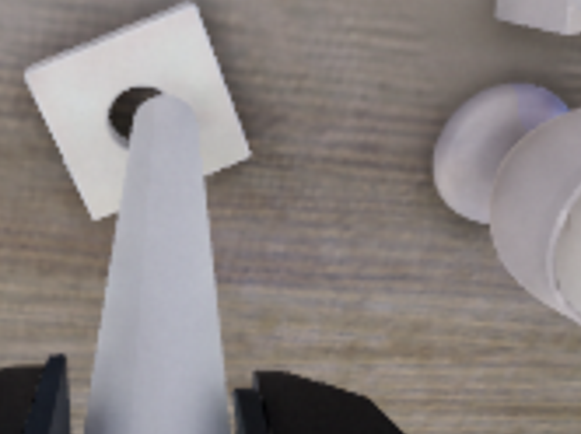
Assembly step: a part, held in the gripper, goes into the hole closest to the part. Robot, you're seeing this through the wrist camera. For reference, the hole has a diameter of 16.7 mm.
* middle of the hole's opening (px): [142, 119]
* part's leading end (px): [165, 125]
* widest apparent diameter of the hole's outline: 68 px
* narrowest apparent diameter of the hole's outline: 65 px
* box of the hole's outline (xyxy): [108, 86, 175, 151]
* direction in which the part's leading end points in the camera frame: [0.01, -0.39, 0.92]
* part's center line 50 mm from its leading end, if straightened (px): [194, 212]
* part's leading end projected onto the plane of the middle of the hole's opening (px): [159, 106]
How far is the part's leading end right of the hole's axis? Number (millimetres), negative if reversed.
5.1
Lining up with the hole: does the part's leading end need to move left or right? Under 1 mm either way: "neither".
left
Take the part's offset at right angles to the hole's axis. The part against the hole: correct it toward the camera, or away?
away
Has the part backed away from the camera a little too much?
No
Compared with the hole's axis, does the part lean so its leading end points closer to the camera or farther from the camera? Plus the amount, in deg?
closer, 2 degrees
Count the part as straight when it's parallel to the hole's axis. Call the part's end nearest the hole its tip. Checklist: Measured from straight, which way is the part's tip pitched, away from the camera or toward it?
The tip is pitched 2° toward the camera.
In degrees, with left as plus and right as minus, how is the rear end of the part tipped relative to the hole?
+7°
